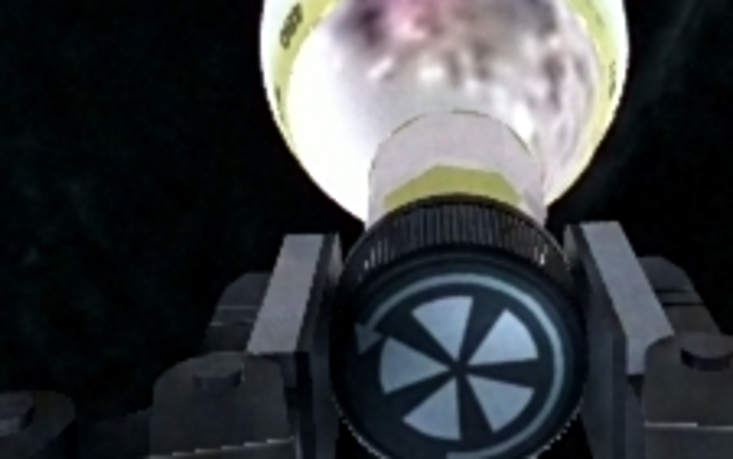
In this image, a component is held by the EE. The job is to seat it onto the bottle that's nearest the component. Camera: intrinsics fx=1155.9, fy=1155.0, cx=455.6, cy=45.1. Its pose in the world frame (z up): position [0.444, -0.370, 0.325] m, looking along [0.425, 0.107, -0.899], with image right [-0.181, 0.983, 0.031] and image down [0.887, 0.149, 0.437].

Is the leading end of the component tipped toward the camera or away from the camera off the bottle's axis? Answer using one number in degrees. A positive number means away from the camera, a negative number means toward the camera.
+11.5

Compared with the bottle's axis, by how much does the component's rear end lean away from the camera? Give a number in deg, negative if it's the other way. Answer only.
-11.5

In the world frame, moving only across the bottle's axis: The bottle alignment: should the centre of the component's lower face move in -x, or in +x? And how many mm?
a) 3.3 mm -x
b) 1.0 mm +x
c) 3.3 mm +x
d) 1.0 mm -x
a

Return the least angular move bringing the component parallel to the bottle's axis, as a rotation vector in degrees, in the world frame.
[-2, 11, 0]

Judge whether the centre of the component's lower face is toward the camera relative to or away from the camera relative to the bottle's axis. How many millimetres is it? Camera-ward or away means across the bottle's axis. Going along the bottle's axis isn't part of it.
away, 3.2 mm

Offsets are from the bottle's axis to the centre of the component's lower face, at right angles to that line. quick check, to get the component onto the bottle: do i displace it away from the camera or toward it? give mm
toward the camera, 3.2 mm

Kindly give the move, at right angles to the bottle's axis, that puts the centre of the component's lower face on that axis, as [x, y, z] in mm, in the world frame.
[-3.3, -0.3, 0.0]

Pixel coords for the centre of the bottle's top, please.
x=455, y=232

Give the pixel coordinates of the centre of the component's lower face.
x=455, y=305

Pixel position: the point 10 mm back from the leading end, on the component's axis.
x=457, y=342

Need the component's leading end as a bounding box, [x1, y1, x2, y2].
[336, 193, 575, 411]

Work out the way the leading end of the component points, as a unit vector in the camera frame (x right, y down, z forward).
[-0.02, -0.25, 0.97]

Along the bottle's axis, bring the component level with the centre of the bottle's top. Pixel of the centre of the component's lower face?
x=453, y=251

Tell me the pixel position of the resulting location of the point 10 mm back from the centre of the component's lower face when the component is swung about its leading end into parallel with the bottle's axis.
x=458, y=356

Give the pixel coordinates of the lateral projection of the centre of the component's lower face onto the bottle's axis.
x=457, y=285

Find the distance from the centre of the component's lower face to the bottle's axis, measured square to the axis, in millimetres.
3.3 mm
